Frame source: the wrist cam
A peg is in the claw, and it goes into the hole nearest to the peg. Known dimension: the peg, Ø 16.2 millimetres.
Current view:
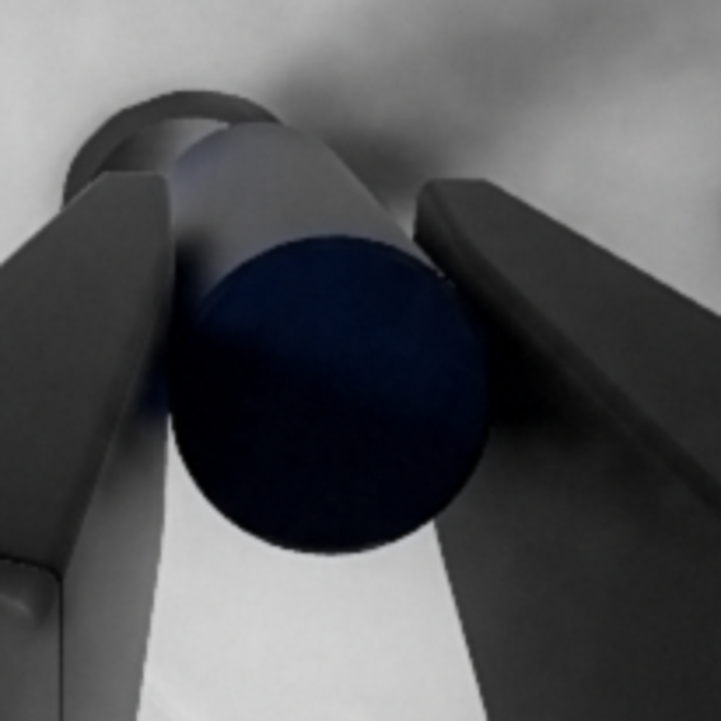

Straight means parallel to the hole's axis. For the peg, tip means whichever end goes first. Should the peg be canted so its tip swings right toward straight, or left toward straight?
Right

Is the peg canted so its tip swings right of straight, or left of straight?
Left
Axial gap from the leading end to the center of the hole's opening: 7.1 mm

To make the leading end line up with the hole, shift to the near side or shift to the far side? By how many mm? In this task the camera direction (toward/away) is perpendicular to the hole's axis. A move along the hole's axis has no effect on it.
Far side, 1.4 mm

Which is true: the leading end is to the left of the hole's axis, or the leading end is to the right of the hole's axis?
Right

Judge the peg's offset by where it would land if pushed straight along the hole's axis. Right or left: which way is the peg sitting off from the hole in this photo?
right
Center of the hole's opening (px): (190, 219)

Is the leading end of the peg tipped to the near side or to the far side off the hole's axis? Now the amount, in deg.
Far side, 10.0°

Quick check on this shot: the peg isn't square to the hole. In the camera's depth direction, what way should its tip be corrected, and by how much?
Toward the camera, 10.0°
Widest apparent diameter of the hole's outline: 214 px
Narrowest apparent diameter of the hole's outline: 200 px
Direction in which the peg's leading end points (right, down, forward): [-0.02, -0.11, 0.99]
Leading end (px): (257, 226)
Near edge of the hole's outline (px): (177, 117)
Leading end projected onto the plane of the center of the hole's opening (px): (252, 195)
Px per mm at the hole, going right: 12.5
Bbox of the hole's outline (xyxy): [84, 118, 296, 318]

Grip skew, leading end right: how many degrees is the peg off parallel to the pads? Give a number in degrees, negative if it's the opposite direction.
0.0
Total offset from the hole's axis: 5.3 mm
